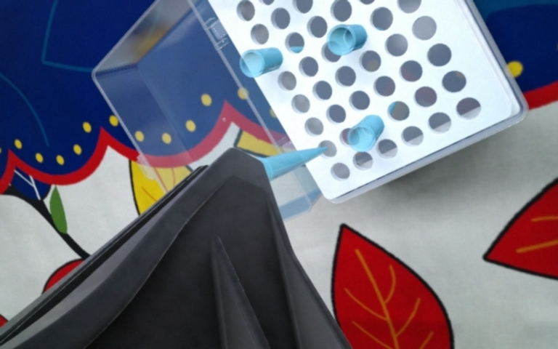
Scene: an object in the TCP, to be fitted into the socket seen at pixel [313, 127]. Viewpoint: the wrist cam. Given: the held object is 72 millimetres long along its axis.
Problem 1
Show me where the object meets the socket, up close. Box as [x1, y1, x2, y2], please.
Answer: [290, 100, 390, 200]
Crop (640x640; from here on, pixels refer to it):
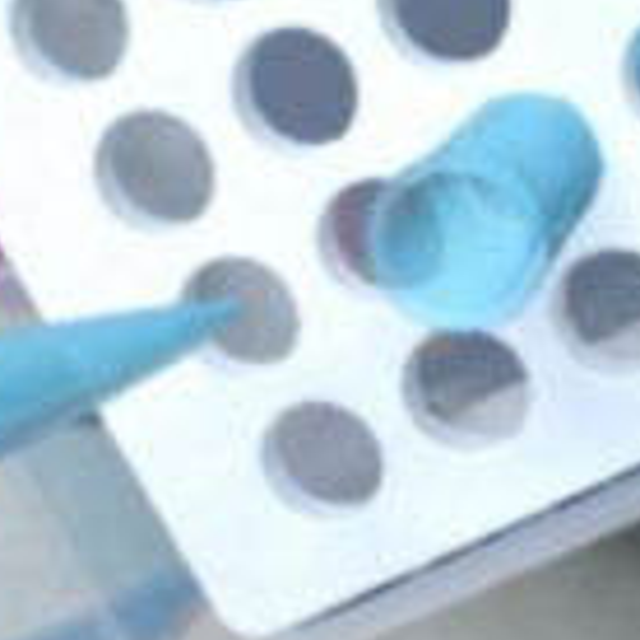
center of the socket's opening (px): [152, 175]
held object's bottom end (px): [229, 311]
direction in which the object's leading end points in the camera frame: [0.45, -0.18, 0.87]
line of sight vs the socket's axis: 23 degrees

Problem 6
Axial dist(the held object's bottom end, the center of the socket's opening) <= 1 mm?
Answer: no
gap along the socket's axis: 0.63 cm
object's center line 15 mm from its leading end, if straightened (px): [148, 385]
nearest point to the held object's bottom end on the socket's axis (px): [119, 199]
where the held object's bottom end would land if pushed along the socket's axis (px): [259, 283]

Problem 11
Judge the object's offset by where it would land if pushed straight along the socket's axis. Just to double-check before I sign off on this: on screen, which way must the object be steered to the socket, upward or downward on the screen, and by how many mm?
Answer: Upward, 6.1 mm

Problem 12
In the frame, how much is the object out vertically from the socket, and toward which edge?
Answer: 6.1 mm, toward the bottom edge

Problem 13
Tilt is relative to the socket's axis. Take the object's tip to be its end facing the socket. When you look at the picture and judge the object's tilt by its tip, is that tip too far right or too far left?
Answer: The tip is too far right.

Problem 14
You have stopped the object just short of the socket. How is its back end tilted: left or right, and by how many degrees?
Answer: Left, 4°

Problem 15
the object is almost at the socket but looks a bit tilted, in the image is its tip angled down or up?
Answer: its tip is angled down.

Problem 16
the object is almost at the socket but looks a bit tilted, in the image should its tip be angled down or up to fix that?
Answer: its tip should be angled up.
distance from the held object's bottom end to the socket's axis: 0.95 cm
